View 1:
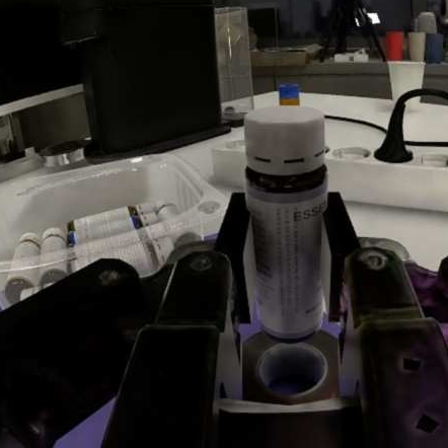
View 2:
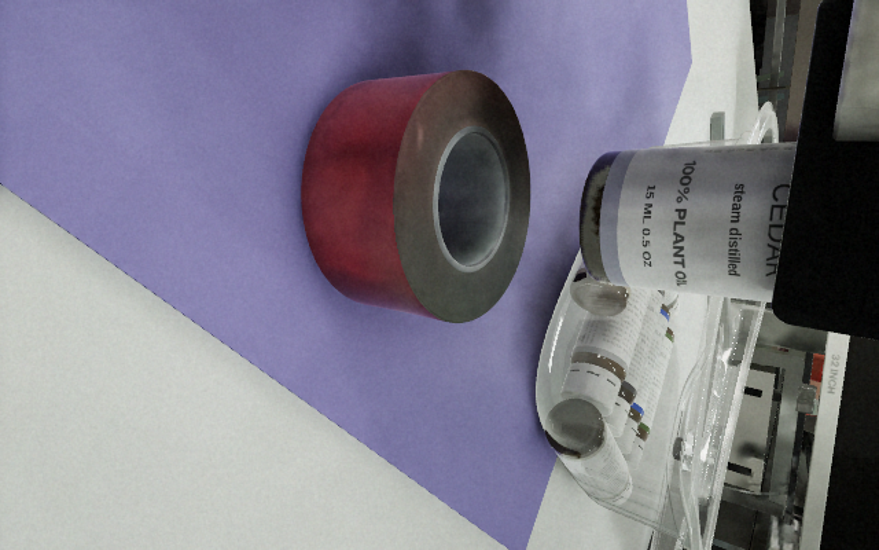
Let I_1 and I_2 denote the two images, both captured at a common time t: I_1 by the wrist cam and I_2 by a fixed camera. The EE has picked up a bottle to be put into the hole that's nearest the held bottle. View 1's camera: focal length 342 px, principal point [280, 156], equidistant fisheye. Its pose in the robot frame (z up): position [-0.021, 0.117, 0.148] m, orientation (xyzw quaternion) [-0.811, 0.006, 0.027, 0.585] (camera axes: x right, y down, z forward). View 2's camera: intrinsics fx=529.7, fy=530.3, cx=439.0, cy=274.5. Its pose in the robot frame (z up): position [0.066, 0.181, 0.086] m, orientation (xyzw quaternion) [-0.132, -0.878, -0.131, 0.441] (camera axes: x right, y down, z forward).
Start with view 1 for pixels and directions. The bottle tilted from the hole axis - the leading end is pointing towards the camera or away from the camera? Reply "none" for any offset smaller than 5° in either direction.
none
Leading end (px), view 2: [601, 217]
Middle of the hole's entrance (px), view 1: [292, 367]
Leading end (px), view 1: [290, 321]
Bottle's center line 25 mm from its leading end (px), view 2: [763, 223]
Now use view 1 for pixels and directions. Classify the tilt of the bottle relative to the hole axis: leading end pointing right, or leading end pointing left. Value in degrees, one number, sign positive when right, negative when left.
-1
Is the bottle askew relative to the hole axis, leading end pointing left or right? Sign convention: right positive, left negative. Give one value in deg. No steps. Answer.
-1
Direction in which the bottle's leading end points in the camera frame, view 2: [-0.80, -0.10, 0.60]
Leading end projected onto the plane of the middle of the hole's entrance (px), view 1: [292, 363]
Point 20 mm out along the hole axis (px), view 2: [566, 203]
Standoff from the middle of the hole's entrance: 27 mm
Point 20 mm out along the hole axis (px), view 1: [290, 337]
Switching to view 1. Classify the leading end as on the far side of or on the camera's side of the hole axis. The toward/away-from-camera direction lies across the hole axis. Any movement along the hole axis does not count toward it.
Far side
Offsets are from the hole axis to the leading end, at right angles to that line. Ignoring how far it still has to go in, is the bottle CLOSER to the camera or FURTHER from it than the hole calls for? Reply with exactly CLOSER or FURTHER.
FURTHER
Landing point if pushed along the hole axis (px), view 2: [475, 211]
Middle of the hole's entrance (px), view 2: [475, 200]
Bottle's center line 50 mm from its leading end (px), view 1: [286, 203]
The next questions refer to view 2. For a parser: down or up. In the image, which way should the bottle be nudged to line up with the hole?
up
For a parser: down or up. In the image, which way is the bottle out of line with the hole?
down
